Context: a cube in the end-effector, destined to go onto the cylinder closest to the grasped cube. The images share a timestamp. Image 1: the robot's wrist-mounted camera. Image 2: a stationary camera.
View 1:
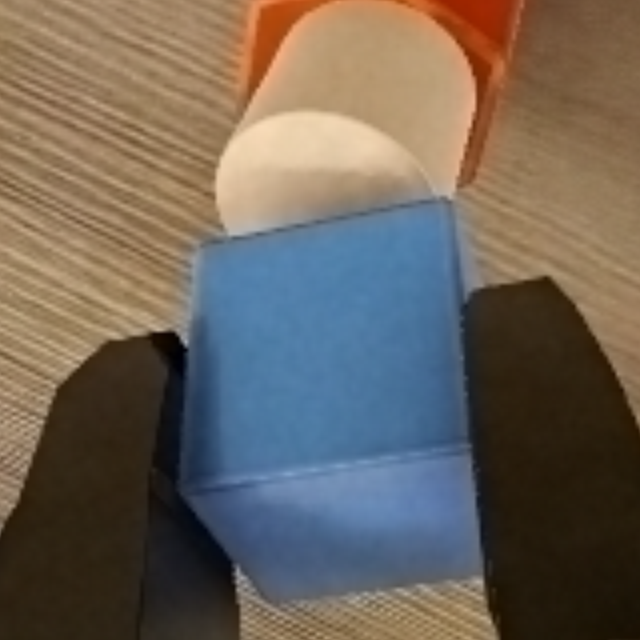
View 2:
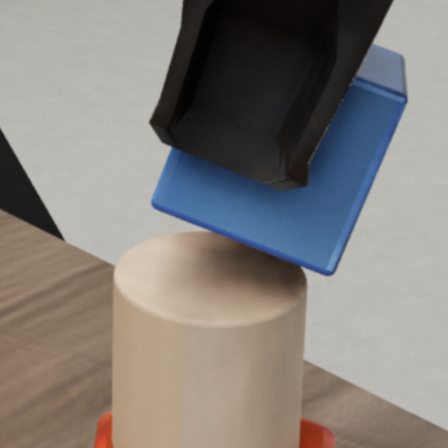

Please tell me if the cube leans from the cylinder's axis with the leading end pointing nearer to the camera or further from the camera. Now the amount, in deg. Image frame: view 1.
Nearer, 10.0°

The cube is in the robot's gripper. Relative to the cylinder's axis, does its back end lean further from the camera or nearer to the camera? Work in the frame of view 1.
Further

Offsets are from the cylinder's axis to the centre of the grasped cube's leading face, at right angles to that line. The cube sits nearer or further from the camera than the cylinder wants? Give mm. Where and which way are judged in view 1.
Further, 1.8 mm.

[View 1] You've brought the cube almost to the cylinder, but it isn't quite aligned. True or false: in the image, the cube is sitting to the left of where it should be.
False

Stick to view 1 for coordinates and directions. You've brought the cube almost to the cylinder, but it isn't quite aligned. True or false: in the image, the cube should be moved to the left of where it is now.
True

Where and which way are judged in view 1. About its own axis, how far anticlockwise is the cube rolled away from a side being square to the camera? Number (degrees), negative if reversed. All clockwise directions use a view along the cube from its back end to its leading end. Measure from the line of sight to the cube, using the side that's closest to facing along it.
14.2

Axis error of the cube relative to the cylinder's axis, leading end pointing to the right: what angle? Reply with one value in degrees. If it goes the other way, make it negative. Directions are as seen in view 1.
-18.3

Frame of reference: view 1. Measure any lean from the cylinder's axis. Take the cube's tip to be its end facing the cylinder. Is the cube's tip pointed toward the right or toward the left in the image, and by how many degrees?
Toward the left, 18.3°
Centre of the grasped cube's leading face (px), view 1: [352, 286]
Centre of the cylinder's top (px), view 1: [325, 212]
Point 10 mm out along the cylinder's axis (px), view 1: [303, 266]
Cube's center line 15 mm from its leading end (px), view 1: [357, 406]
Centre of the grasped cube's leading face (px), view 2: [246, 215]
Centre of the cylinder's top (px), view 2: [209, 274]
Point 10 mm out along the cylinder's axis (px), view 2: [212, 215]
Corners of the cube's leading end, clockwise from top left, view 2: [167, 157], [336, 222], [333, 281], [147, 208]
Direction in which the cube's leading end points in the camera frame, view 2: [-0.31, 0.91, 0.28]
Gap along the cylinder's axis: 8.2 mm
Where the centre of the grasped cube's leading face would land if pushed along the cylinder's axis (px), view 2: [243, 263]
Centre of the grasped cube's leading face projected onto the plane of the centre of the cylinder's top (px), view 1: [367, 242]
